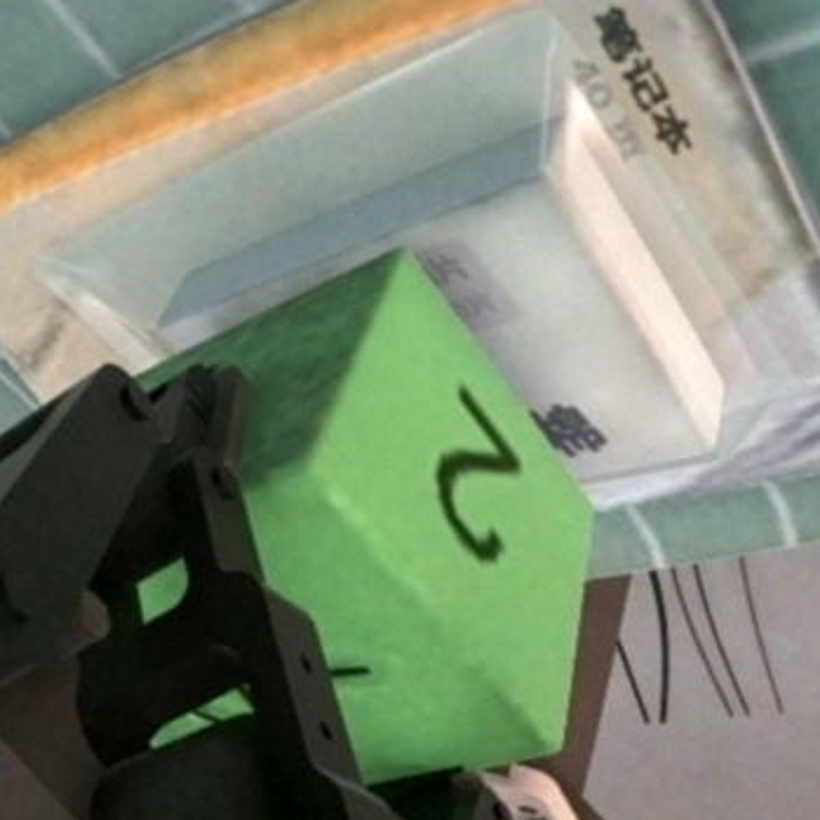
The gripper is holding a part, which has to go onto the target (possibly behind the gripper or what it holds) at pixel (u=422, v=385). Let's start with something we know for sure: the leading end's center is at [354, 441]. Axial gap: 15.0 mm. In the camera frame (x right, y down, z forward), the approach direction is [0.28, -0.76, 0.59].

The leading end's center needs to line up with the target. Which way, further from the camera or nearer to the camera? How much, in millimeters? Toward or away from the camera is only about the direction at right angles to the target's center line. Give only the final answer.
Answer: Nearer, 6.1 mm
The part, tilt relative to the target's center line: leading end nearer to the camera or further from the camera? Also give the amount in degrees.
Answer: Further, 14.4°
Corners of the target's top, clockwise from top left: [124, 325], [550, 149], [750, 456], [340, 537]
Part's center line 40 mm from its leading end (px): [301, 577]
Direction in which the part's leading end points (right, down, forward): [0.20, -0.61, 0.77]
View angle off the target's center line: 50.5°
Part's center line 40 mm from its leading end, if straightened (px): [288, 606]
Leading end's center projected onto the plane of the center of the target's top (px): [376, 387]
